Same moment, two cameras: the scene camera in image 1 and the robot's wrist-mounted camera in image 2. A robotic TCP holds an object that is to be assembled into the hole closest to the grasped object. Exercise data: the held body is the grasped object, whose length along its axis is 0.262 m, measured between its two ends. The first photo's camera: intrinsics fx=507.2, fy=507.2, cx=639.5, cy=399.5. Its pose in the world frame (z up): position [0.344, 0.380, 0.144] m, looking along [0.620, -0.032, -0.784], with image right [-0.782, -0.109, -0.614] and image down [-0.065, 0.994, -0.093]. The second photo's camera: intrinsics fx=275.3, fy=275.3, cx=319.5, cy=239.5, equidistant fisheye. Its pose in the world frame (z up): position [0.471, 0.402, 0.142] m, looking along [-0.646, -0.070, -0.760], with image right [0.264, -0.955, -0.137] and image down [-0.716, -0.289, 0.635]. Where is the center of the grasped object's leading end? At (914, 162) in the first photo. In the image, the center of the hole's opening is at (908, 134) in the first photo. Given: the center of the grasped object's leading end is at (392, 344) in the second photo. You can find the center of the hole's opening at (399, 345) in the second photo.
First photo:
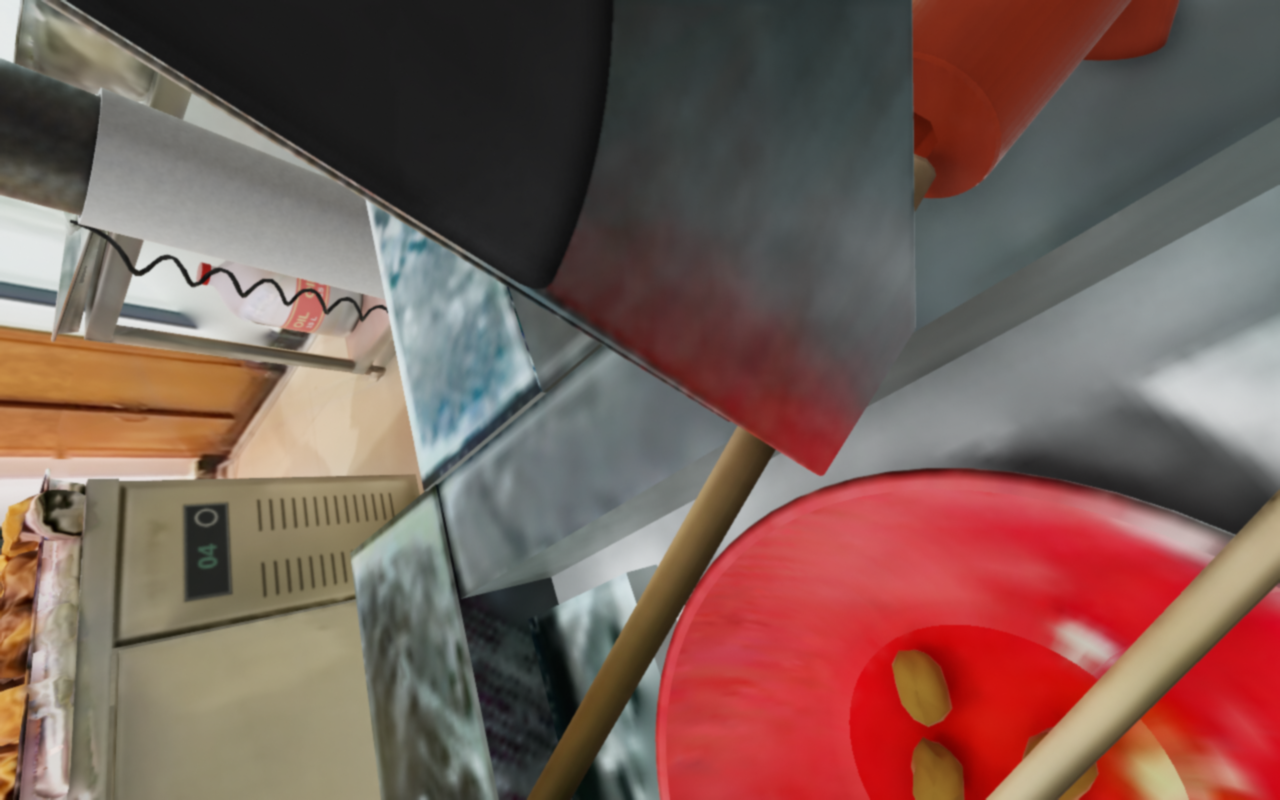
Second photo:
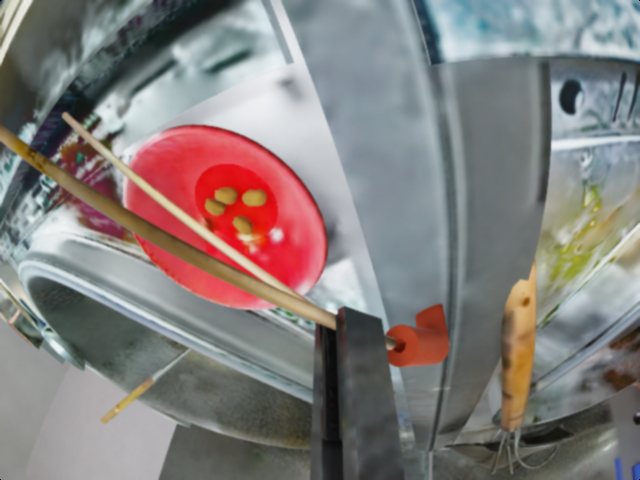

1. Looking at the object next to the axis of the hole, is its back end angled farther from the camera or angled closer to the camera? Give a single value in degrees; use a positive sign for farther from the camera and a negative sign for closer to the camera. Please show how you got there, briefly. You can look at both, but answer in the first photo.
If it were straight, the object would be seen about 53° from end-on
It's seen about 63° from end-on
Its back end leans 63 - 53 = 10° farther from the camera, so its leading end points closer to the camera
So: +10

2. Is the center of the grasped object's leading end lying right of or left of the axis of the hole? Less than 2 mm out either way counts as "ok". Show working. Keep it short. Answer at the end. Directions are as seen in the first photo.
Leading end at (914, 162), hole at (908, 134)
Gap along the axis ≈ 2.4 mm
Pushed straight in, it lands at (926, 148)
Its miss has a component of 22.0 px right
Scale that way ≈ 7.68 px/mm
Offset = 22.0 / 7.68 = 2.9 mm
So: right

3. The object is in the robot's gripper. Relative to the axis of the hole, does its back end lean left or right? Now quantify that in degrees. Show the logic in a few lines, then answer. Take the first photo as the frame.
Leading end at (914, 162)
50 mm back along its center line: (726, 488)
If it were straight, that would be at (670, 457)
The difference has a component of 68.8 px right
At about 7.51 px/mm, that's 68.8 / 7.51 = 9.2 mm
Its back end leans asin(9.2 / 50) = 11° that way, so its leading end points left
So: right, 11°
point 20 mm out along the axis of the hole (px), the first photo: (813, 250)
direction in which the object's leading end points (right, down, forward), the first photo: [0.47, -0.87, -0.12]
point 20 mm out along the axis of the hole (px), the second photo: (376, 344)
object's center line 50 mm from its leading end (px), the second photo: (312, 312)
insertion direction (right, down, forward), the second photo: [0.73, 0.33, 0.60]
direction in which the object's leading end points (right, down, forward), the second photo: [0.79, 0.46, 0.40]
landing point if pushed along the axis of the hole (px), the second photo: (394, 344)

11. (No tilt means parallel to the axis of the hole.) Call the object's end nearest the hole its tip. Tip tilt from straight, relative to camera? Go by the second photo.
9° toward the camera.

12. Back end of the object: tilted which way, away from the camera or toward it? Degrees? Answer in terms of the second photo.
Away from the camera, 9°
